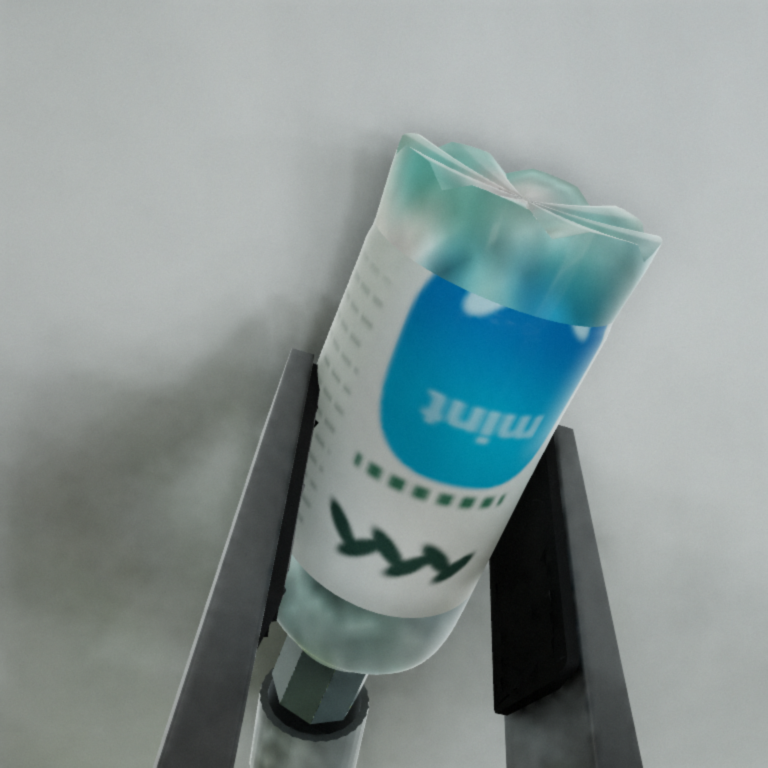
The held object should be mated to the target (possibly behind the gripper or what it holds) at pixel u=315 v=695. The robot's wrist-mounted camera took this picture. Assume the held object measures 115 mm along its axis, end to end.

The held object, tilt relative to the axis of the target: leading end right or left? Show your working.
Leading end at [315, 684]
50 mm back along its center line: [389, 512]
If it were straight, that would be at [350, 488]
The difference has a component of 42.0 px right
At about 5.22 px/mm, that's 42.0 / 5.22 = 8.0 mm
Its back end leans asin(8.0 / 50) = 9° that way, so its leading end points left
So: Left
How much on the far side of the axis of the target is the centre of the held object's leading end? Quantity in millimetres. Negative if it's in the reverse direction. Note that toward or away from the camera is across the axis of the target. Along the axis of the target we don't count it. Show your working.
Leading end at [315, 684], target at [315, 695]
Gap along the axis ≈ 5.0 mm
Pushed straight in, it lands at [311, 701]
Its miss has a component of 6.6 px toward the camera
Scale that way ≈ 3.5 px/mm
Offset = 6.6 / 3.5 = 1.9 mm
So: -1.9
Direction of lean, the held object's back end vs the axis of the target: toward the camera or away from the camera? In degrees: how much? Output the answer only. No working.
Toward, 5 degrees
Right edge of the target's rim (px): [361, 703]
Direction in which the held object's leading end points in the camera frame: [-0.33, 0.84, 0.44]
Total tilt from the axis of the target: 11 degrees
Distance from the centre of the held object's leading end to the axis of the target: 1.9 mm
